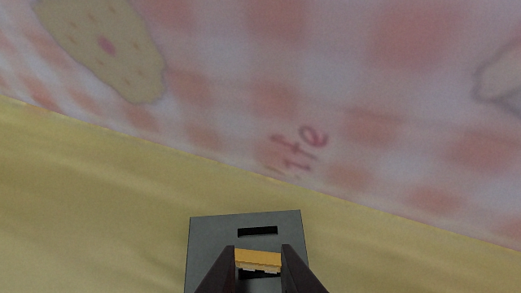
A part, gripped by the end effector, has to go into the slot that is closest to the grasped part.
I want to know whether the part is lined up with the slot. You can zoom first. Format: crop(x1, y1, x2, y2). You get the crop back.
crop(200, 193, 300, 293)
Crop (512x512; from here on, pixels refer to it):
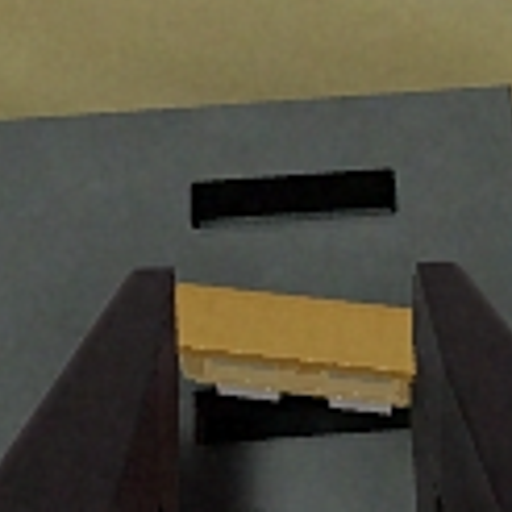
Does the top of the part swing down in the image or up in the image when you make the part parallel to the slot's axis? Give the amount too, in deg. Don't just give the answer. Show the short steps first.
Lower end at (304, 400)
10 mm back along its center line: (301, 362)
If it were straight, that would be at (301, 370)
The difference has a component of 8.0 px up in the image
At about 13.95 px/mm, that's 8.0 / 13.95 = 0.6 mm
Its top leans asin(0.6 / 10) = 3° that way, so its lower end points down in the image
Answer: down, 3 deg
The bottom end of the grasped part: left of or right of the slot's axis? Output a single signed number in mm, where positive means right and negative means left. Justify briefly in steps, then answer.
Lower end at (304, 400), slot at (305, 409)
Gap along the axis ≈ 6.6 mm
Pushed straight in, it lands at (306, 418)
Its miss has a component of 1.8 px right
Scale that way ≈ 11.83 px/mm
Offset = 1.8 / 11.83 = 0.2 mm
Answer: 0.2
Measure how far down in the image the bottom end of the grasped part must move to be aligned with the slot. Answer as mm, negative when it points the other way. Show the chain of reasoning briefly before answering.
Lower end at (304, 400), slot at (305, 409)
Gap along the axis ≈ 6.6 mm
Pushed straight in, it lands at (306, 418)
Its miss has a component of 9.1 px down in the image
Scale that way ≈ 12.66 px/mm
Offset = 9.1 / 12.66 = 0.7 mm
Answer: -0.7
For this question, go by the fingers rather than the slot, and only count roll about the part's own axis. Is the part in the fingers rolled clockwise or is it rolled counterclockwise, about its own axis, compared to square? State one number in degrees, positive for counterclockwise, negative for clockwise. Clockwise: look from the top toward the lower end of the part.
-8
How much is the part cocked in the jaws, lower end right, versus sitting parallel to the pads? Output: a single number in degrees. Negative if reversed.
2
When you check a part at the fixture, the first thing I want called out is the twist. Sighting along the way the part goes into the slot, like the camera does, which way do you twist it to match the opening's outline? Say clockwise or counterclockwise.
counterclockwise
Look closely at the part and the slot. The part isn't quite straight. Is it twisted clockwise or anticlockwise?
clockwise
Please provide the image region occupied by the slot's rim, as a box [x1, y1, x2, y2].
[192, 373, 419, 445]
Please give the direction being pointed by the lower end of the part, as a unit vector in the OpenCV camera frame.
[0.03, 0.63, 0.78]
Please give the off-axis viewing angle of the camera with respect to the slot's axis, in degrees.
12 deg
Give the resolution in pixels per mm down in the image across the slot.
12.6
